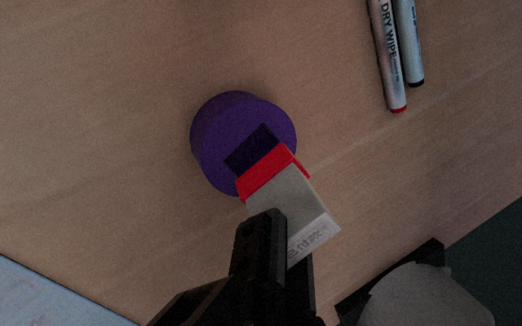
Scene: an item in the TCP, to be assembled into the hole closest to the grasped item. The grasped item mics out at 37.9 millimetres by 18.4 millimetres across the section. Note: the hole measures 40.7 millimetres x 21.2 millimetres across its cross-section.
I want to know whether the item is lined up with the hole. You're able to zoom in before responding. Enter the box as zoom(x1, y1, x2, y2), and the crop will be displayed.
zoom(180, 106, 400, 326)
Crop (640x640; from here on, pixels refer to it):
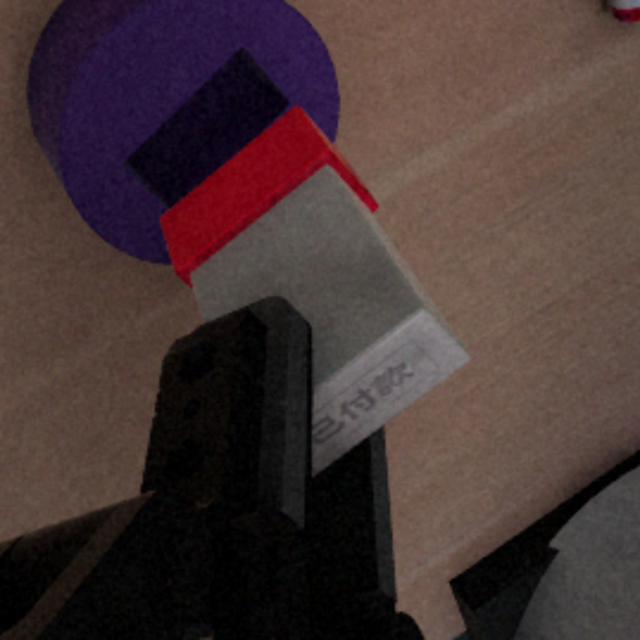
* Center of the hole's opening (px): (208, 132)
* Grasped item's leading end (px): (252, 187)
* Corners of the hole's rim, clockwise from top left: (121, 164), (242, 46), (290, 103), (175, 215)
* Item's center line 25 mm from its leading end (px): (284, 252)
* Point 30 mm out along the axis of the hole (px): (258, 179)
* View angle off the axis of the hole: 30 degrees
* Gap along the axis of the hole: 34.9 mm
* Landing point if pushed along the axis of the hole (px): (194, 131)
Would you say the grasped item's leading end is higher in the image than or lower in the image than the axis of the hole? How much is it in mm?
0.8 mm higher
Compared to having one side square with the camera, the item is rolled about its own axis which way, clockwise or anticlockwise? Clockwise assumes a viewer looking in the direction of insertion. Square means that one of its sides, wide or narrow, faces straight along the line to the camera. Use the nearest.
Anticlockwise
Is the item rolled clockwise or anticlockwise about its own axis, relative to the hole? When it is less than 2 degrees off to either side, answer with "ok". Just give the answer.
ok
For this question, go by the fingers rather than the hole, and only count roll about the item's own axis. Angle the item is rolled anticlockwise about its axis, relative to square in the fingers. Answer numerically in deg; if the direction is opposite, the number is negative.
1
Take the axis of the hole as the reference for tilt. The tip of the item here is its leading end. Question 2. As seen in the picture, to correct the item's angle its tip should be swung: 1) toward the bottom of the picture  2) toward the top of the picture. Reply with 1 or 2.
1
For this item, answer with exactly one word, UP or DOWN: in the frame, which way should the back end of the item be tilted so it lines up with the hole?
UP
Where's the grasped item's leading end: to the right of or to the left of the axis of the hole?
Left
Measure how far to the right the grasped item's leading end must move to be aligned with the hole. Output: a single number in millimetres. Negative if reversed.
3.7
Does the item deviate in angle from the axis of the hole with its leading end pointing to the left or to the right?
Right
